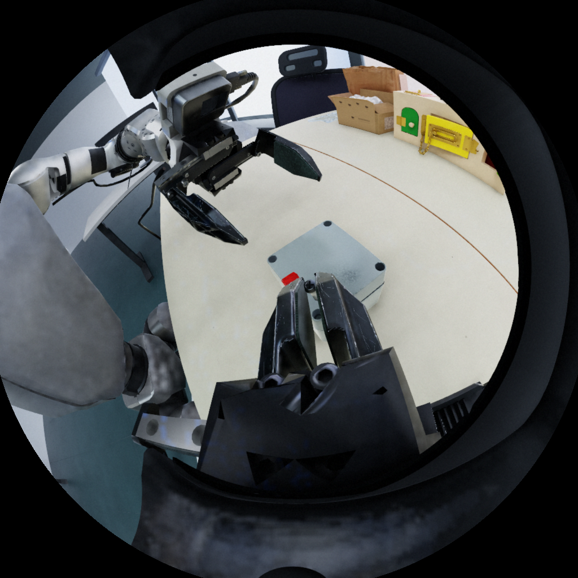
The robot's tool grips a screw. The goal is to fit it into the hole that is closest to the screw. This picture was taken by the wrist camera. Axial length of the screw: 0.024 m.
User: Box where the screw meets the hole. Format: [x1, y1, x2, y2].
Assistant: [280, 260, 380, 360]
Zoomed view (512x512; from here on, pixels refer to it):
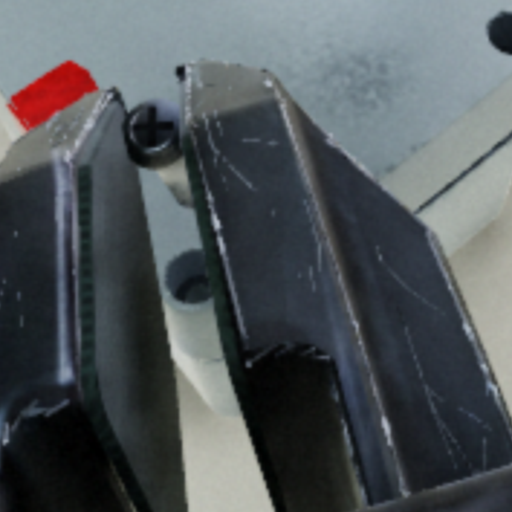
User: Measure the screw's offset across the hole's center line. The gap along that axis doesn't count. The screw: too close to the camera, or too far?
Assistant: Too close
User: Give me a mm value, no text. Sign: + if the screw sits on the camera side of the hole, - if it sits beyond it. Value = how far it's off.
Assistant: 1.1
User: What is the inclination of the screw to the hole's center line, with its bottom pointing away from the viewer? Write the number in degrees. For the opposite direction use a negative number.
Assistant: 9
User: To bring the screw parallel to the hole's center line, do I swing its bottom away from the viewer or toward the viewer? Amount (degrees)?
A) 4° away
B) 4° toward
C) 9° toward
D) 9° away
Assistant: C
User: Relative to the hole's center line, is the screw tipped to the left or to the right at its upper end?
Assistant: Left
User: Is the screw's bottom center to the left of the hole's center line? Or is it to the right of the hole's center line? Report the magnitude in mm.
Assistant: 2.9 mm right
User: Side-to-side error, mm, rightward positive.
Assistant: 2.9 mm
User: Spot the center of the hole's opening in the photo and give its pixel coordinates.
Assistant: [193, 275]
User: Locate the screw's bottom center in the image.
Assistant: [193, 194]
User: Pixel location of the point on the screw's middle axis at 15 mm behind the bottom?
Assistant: [169, 155]
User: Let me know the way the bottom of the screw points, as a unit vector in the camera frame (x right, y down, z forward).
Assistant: [0.30, 0.32, 0.90]
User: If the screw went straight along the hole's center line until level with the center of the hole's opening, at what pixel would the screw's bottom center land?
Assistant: [215, 276]
